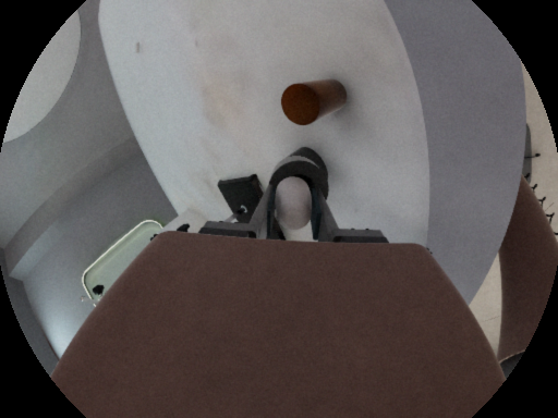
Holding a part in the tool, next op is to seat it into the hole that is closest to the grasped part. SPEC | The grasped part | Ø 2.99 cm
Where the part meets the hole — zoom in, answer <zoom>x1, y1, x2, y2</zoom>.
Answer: <zoom>240, 120, 350, 230</zoom>
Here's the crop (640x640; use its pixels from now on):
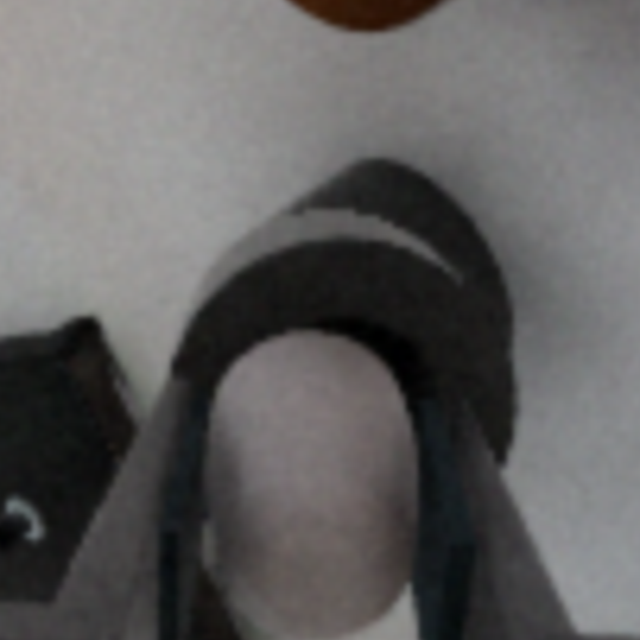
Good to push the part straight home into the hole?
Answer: Not yet. Swing the part's tail end 3 degrees right and 7 degrees towards the camera, pivoting on its leading end. Move the part 5.4 mm right and 1.5 mm away from the camera. Then push it straight in.
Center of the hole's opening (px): [343, 415]
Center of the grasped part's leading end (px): [308, 421]
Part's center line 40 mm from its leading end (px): [316, 558]
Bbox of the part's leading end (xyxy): [211, 330, 405, 506]
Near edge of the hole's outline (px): [323, 320]
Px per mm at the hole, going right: 6.4
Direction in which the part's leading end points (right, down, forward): [0.04, -0.49, 0.87]
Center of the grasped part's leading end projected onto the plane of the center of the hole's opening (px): [307, 413]
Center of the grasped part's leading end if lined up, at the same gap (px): [345, 423]
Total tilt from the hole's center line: 7 degrees
